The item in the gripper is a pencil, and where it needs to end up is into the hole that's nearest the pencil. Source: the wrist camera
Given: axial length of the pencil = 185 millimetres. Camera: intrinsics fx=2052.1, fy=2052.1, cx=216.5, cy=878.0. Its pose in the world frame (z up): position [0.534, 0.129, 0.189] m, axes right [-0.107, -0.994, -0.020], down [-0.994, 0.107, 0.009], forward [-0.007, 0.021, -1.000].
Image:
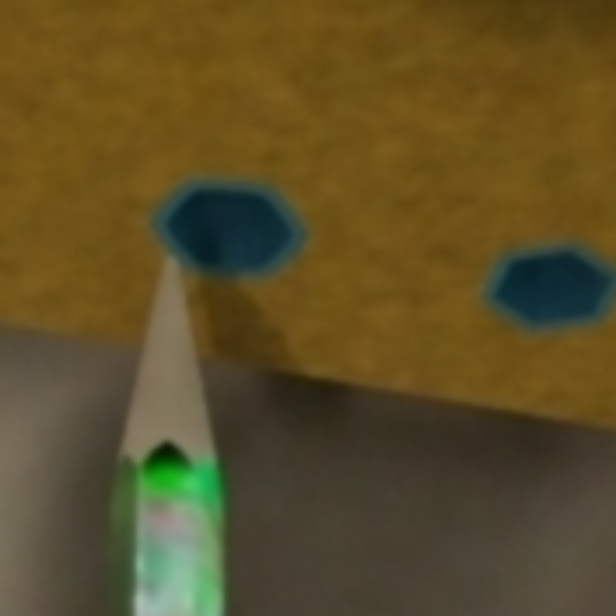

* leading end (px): [170, 260]
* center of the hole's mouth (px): [229, 230]
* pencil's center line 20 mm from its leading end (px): [167, 495]
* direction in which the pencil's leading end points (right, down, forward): [0.00, -0.92, 0.39]
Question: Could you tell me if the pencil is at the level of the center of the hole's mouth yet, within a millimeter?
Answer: no
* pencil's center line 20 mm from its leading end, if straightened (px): [139, 500]
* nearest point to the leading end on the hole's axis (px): [220, 301]
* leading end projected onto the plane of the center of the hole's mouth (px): [180, 188]
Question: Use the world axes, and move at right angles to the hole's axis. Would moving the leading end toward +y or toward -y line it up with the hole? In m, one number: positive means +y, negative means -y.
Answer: -0.0033
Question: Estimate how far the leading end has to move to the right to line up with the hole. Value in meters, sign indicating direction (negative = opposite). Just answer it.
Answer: 0.0040
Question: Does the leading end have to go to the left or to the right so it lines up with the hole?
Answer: right
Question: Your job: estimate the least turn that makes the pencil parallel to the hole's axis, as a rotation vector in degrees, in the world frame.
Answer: [-2, -2, -5]
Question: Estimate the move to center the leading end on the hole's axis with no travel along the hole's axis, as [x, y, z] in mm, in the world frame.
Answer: [-2.3, -3.3, -3.9]
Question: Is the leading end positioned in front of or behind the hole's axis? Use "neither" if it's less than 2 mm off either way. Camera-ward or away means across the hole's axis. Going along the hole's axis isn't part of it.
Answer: in front
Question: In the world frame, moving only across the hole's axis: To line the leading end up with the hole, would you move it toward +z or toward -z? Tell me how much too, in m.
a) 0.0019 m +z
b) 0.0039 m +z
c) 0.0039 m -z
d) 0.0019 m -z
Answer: c
